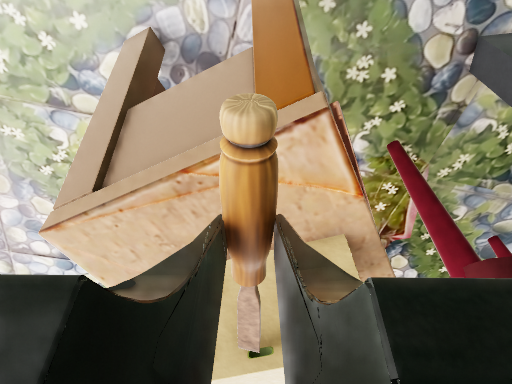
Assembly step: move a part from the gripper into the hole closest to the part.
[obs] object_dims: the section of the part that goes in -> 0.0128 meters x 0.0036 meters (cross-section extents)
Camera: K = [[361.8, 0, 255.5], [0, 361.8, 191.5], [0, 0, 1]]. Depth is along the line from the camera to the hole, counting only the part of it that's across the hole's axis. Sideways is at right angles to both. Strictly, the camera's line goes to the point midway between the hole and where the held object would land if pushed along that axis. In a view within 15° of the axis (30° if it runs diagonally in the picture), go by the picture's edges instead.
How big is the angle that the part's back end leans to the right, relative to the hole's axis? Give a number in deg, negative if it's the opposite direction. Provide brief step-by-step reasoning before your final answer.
Leading end at [248, 350]
50 mm back along its center line: [249, 300]
If it were straight, that would be at [222, 303]
The difference has a component of 25.1 px to the right
At about 2.07 px/mm, that's 25.1 / 2.07 = 12.1 mm
Its back end leans asin(12.1 / 50) = 14° that way, so its leading end points to the left
Answer: 14
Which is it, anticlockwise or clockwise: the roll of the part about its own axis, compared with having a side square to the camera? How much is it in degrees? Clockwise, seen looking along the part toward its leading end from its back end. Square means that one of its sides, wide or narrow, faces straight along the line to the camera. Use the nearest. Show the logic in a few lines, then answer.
Across its leading end, its midline runs from [238, 347] to [259, 352]
Square to the camera, that would run from [238, 350] to [259, 350]
So it's rolled about 14° clockwise
Answer: clockwise, 14°
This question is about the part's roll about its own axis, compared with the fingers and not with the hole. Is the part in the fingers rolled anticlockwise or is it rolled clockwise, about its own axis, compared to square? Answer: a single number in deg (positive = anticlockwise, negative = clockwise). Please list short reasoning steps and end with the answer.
Across its leading end, its midline runs from [238, 347] to [259, 352]
Square in the fingers, that would run from [238, 349] to [259, 350]
So it's rolled about 12° clockwise
Answer: -12
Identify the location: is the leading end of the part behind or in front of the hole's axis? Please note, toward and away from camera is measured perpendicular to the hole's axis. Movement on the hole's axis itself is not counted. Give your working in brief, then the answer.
Leading end at [248, 350], hole at [260, 352]
Gap along the axis ≈ 4.2 mm
Pushed straight in, it lands at [250, 353]
Its miss has a component of 4.7 px away from the viewer
Scale that way ≈ 1.59 px/mm
Offset = 4.7 / 1.59 = 3.0 mm
Answer: behind
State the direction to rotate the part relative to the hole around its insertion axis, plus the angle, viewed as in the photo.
counterclockwise, 17°
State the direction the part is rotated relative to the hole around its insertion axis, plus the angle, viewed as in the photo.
clockwise, 17°
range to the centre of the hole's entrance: 23.2 cm
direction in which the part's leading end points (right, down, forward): [-0.02, 0.77, 0.64]
